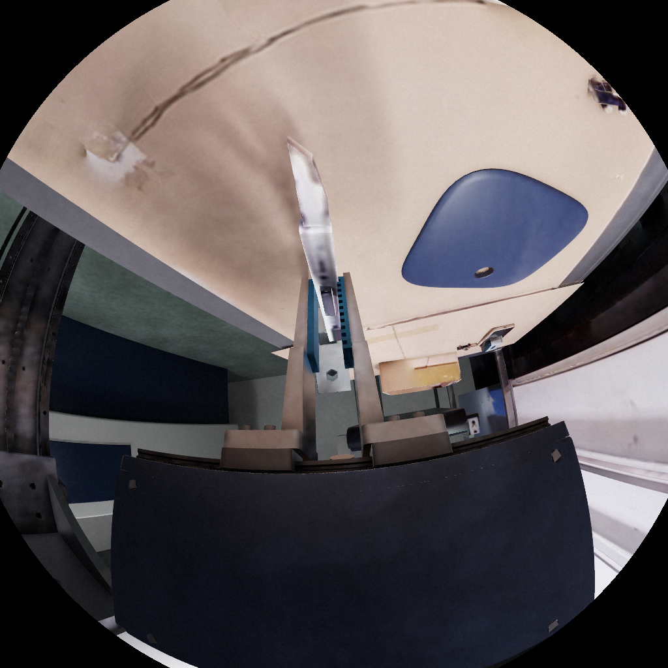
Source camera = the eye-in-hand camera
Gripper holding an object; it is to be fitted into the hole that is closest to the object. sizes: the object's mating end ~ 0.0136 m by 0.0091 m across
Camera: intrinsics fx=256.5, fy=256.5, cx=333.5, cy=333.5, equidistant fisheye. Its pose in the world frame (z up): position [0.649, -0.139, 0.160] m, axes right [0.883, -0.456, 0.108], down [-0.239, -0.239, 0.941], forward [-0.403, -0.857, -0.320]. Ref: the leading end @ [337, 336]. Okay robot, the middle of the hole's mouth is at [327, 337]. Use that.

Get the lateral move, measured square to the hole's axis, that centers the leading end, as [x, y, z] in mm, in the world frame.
[-7.2, 3.4, 0.4]
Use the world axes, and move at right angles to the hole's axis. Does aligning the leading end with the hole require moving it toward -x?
Yes
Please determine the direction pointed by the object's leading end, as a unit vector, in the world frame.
[-0.40, -0.92, 0.06]
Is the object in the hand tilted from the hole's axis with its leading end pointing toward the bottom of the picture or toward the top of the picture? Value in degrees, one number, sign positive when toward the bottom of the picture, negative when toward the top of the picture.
20
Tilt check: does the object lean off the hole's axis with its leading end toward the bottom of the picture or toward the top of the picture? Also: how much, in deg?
20 deg down
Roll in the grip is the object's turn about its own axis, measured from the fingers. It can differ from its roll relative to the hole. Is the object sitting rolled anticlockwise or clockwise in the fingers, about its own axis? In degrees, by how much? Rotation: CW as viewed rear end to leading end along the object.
0 deg
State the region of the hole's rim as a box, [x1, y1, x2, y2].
[317, 330, 337, 345]
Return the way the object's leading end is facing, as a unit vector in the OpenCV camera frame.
[0.07, 0.37, 0.93]
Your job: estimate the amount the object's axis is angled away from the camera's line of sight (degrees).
21
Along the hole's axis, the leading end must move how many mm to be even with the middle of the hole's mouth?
Can't tell exactly from nearly end-on: roughly 0 to 18 mm. A look from the side would help.
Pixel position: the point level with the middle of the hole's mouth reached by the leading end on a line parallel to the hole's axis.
[337, 336]
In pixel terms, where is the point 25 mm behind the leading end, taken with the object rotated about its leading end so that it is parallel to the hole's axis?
[338, 335]
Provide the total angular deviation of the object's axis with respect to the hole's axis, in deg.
21
